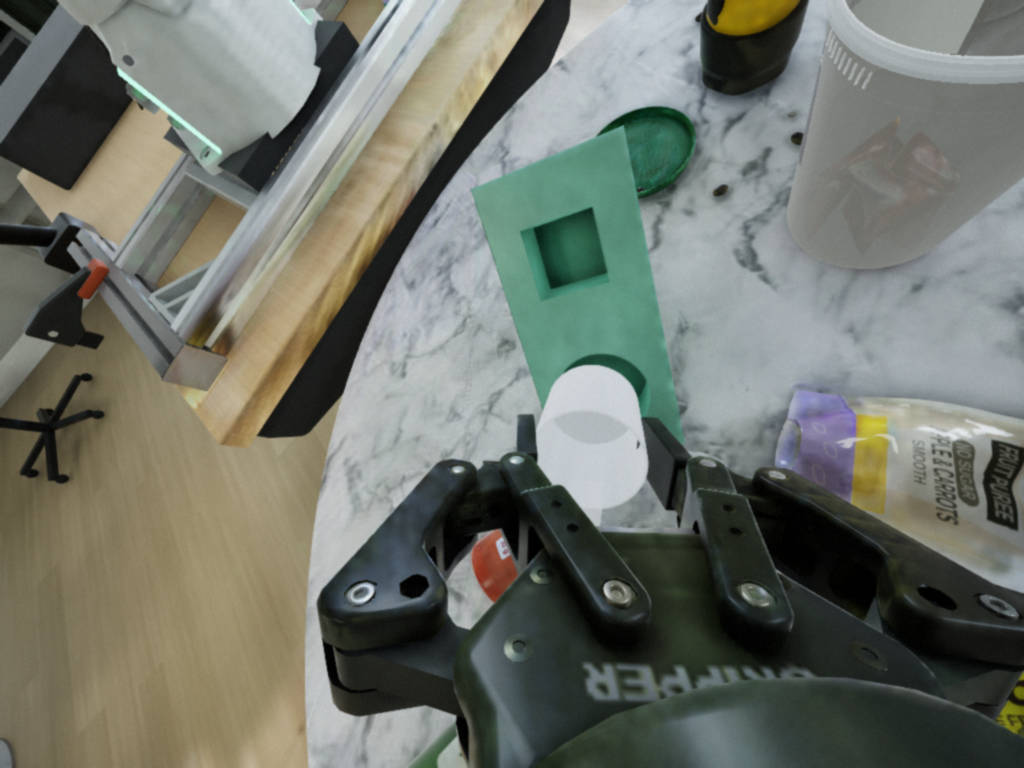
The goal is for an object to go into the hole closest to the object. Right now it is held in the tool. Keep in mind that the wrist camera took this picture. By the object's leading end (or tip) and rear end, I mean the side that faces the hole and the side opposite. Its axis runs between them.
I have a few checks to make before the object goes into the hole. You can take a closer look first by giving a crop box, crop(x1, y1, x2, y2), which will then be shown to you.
crop(500, 330, 680, 510)
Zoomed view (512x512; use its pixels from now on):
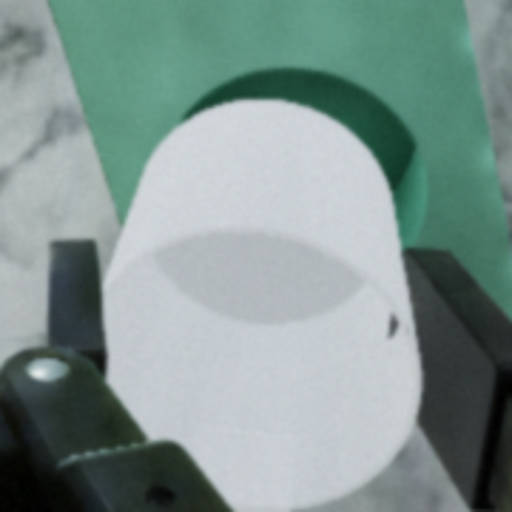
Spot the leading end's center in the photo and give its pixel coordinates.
x=262, y=215
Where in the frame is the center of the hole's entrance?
x=290, y=192
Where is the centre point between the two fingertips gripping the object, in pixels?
x=239, y=297
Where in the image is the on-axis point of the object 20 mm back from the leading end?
x=256, y=271
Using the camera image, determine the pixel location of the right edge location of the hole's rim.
x=429, y=210
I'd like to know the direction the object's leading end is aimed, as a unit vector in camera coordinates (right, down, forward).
[0.23, -0.40, 0.89]
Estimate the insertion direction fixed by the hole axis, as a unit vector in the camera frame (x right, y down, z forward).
[0.25, -0.41, 0.88]
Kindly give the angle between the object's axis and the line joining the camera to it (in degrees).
26.8 degrees
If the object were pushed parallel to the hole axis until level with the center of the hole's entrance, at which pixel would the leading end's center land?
x=263, y=210
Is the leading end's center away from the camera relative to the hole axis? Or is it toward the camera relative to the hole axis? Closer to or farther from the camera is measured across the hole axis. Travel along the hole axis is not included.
away
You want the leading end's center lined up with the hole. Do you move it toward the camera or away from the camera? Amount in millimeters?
toward, 4 mm
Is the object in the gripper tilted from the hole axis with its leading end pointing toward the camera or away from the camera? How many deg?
away, 0.8 degrees
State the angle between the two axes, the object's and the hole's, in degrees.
1.6 degrees
